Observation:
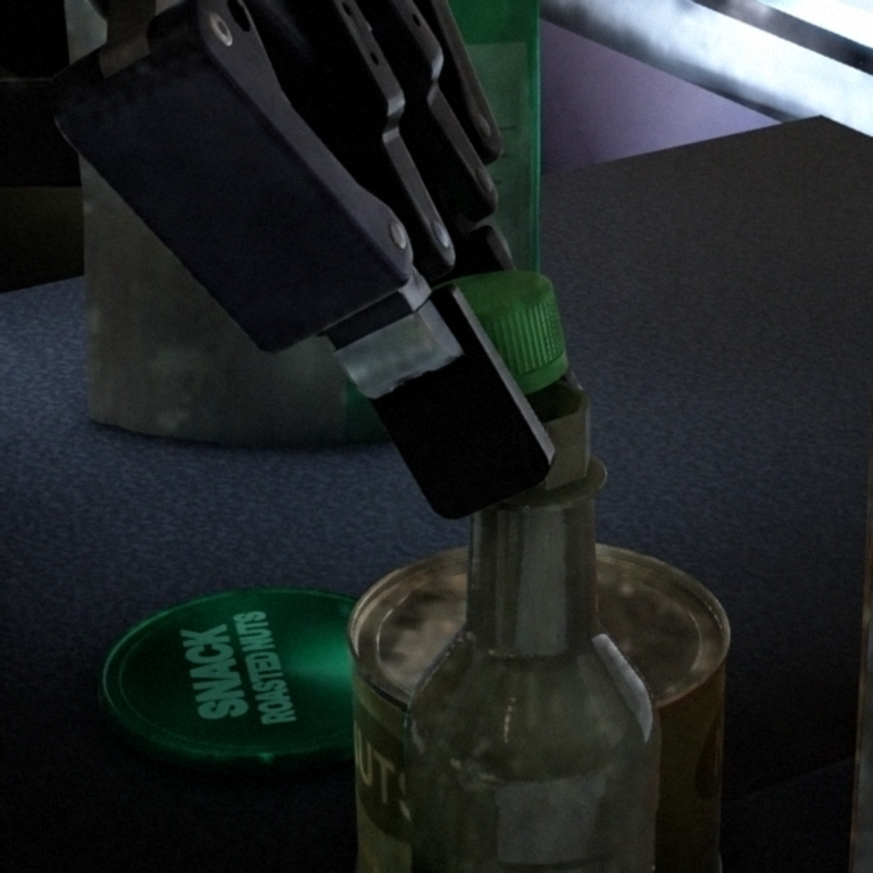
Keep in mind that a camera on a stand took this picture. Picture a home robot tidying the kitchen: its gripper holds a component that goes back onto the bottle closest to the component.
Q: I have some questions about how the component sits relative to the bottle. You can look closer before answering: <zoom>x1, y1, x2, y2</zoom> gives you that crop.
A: <zoom>310, 130, 670, 490</zoom>
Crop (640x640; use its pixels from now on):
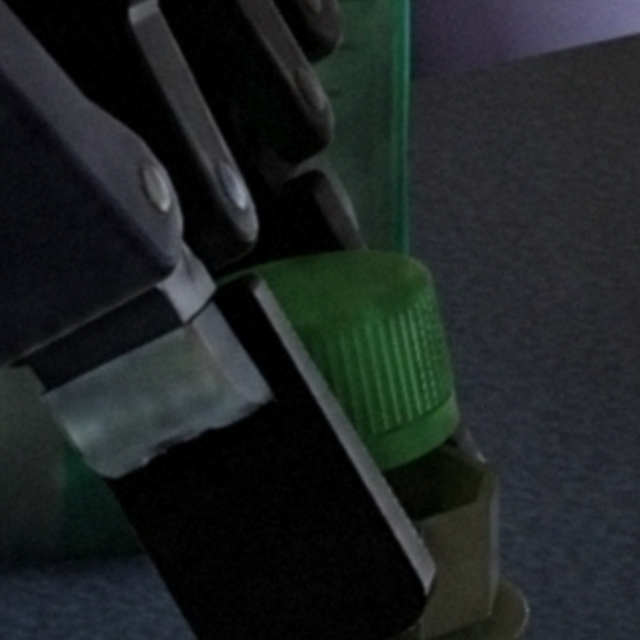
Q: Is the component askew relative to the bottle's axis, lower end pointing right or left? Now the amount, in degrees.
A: Right, 10.1°
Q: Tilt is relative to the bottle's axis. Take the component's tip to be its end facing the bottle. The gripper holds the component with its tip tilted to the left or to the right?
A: The tip is tilted to the right.
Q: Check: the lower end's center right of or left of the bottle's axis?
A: Left
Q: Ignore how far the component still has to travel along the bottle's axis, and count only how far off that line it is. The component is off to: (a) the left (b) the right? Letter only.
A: a
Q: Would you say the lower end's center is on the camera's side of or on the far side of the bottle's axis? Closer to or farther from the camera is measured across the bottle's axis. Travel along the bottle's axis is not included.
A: Far side
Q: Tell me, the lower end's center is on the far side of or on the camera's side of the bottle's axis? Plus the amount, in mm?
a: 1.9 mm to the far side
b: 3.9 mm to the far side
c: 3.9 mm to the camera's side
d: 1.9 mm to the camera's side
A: a
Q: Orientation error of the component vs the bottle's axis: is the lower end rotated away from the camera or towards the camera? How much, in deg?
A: Towards, 5.9°
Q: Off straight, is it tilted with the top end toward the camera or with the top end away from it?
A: Top away
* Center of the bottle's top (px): [393, 482]
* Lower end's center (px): [326, 443]
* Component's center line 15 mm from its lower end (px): [298, 297]
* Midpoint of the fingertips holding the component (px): [379, 581]
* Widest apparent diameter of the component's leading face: 268 px
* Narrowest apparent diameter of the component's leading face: 82 px
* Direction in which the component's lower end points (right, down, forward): [0.19, 0.93, 0.32]
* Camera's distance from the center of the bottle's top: 45.0 cm
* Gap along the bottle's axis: 3.4 mm
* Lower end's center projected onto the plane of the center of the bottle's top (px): [327, 475]
